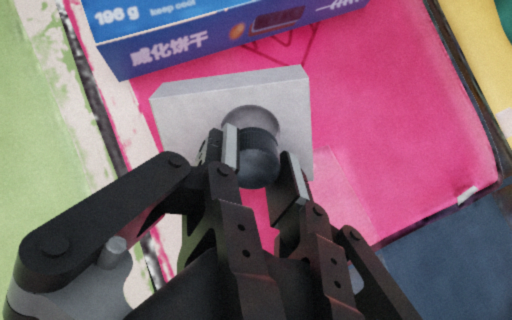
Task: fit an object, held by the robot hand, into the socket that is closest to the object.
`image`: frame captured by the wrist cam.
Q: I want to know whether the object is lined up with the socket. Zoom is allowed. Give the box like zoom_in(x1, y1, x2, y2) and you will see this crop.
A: zoom_in(180, 70, 320, 210)
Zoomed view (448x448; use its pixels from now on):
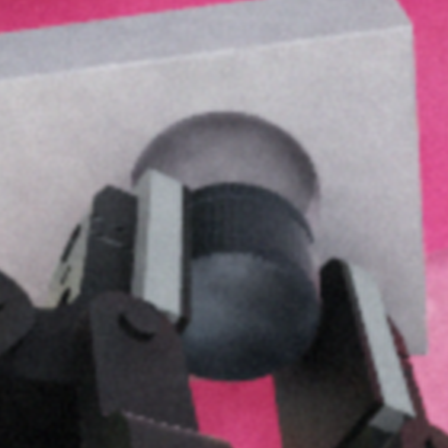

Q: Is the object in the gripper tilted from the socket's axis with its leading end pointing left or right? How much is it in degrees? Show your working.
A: Leading end at (231, 251)
10 mm back along its center line: (232, 289)
If it were straight, that would be at (232, 280)
The difference has a component of 0.1 px left
At about 6.31 px/mm, that's 0.1 / 6.31 = 0.0 mm
Its back end leans asin(0.0 / 10) = 0° that way
Answer: 0 degrees

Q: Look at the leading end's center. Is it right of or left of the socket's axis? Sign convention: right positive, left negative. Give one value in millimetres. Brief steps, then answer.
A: Leading end at (231, 251), socket at (224, 204)
Gap along the axis ≈ 3.3 mm
Pushed straight in, it lands at (231, 242)
Its miss has a component of 7.2 px right
Scale that way ≈ 5.96 px/mm
Offset = 7.2 / 5.96 = 1.2 mm
Answer: 1.2

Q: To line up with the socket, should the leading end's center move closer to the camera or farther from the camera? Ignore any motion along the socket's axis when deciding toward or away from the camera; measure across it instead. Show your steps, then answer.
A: Leading end at (231, 251), socket at (224, 204)
Gap along the axis ≈ 3.3 mm
Pushed straight in, it lands at (231, 242)
Its miss has a component of 38.6 px farther from the camera
Scale that way ≈ 5.41 px/mm
Offset = 38.6 / 5.41 = 7.1 mm
Answer: Closer

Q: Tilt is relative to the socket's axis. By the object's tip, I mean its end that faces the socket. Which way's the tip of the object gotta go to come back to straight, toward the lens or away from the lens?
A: Away

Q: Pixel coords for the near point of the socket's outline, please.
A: (223, 110)

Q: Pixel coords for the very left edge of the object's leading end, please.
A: (146, 252)

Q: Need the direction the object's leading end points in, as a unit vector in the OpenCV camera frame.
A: [-0.01, -0.63, 0.78]

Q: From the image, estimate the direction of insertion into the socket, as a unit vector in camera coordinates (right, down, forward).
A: [-0.02, -0.48, 0.88]
